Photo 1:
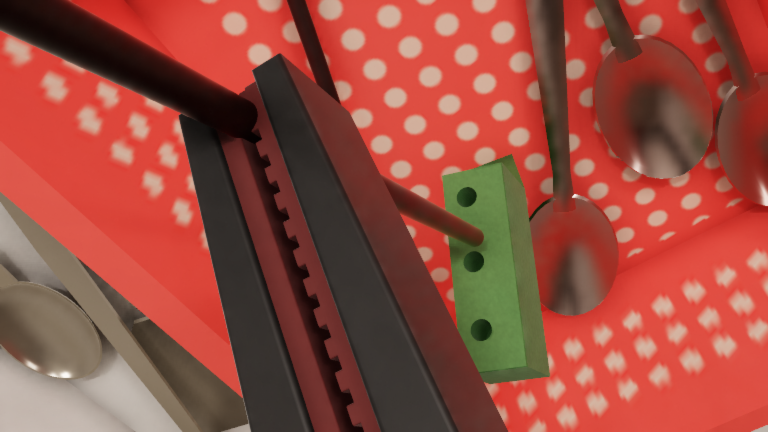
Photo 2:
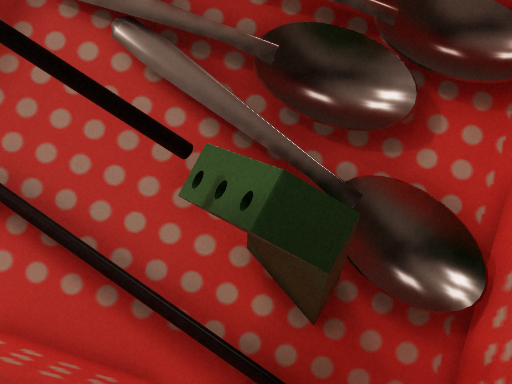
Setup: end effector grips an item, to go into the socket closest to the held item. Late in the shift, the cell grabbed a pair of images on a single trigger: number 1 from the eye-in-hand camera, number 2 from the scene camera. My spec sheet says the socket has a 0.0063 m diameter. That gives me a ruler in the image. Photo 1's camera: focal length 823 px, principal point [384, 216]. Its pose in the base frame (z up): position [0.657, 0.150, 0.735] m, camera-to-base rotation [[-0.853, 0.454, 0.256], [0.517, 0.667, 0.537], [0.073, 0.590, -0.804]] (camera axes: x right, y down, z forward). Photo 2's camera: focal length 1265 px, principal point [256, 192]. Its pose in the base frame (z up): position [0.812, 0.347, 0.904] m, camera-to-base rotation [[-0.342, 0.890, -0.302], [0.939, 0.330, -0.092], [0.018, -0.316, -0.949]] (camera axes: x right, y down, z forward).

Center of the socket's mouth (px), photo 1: [473, 261]
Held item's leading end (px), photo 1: [474, 237]
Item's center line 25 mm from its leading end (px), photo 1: [450, 224]
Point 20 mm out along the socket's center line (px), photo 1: [450, 245]
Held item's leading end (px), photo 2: [187, 151]
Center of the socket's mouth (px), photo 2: [220, 189]
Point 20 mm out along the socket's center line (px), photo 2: [164, 158]
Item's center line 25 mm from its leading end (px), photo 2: [121, 109]
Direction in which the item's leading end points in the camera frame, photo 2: [0.72, 0.46, 0.52]
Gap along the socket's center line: 13.7 mm
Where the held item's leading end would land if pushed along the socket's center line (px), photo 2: [225, 173]
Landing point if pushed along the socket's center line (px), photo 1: [489, 249]
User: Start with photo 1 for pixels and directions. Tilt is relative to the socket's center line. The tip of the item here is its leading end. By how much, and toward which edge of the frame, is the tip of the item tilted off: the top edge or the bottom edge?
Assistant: 8° toward the top edge
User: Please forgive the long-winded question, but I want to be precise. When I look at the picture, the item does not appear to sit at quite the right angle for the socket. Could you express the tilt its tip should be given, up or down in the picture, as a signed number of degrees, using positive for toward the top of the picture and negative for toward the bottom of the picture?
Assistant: -8°
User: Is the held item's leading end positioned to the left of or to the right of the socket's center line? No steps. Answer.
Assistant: Right
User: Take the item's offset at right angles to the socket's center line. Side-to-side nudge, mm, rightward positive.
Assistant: -4.9 mm
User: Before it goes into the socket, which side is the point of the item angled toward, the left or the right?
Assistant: It's angled toward the left.
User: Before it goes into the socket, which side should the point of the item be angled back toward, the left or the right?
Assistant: It should be angled back toward the right.
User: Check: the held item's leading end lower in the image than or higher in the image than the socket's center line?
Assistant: Higher
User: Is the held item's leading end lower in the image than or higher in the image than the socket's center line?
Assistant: Higher
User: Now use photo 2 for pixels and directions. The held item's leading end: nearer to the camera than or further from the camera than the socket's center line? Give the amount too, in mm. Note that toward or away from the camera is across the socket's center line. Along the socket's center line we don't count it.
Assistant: 3.1 mm further
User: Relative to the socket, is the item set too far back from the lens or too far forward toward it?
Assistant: Too far back from the lens, 3.1 mm.
